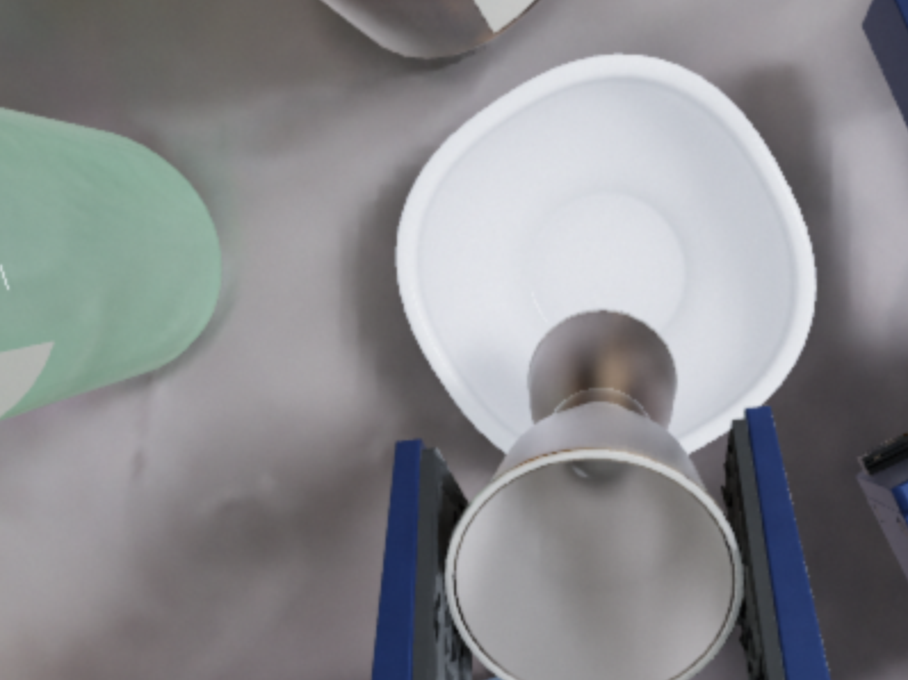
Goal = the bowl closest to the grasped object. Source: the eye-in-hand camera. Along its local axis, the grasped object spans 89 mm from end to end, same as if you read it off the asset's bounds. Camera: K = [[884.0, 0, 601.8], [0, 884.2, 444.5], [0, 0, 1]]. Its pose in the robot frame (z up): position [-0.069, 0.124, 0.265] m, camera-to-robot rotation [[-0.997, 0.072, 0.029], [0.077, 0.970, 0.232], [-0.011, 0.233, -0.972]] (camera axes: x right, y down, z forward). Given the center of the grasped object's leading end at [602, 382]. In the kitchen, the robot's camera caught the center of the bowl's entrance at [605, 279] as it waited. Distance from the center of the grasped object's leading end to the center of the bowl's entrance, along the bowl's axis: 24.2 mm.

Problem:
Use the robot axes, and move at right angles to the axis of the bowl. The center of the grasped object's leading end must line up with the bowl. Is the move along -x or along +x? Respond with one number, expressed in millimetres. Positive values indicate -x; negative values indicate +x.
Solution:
2
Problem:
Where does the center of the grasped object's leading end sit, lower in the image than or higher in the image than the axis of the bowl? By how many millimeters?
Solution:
Lower, 22 mm
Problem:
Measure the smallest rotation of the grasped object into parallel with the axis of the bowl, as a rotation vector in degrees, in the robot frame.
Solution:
[10, 0, 0]
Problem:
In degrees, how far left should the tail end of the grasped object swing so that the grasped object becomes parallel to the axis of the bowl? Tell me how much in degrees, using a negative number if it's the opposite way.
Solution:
1
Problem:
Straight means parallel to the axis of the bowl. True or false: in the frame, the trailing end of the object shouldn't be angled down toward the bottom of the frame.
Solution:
True
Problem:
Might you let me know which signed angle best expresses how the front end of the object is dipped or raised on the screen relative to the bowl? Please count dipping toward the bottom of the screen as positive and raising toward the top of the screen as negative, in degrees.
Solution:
-10°
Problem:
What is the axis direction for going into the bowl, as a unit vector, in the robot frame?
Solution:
[0.00, 0.00, -1.00]
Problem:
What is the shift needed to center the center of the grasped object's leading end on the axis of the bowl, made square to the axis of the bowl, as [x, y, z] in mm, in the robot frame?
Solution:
[-2.3, -22.1, 0.0]
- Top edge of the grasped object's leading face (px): [602, 308]
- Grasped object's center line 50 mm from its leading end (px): [602, 473]
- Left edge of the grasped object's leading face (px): [527, 382]
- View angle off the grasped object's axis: 19°
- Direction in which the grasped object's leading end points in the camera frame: [0.00, -0.40, 0.92]
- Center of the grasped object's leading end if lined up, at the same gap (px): [605, 285]
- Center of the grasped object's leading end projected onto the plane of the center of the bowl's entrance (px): [603, 366]
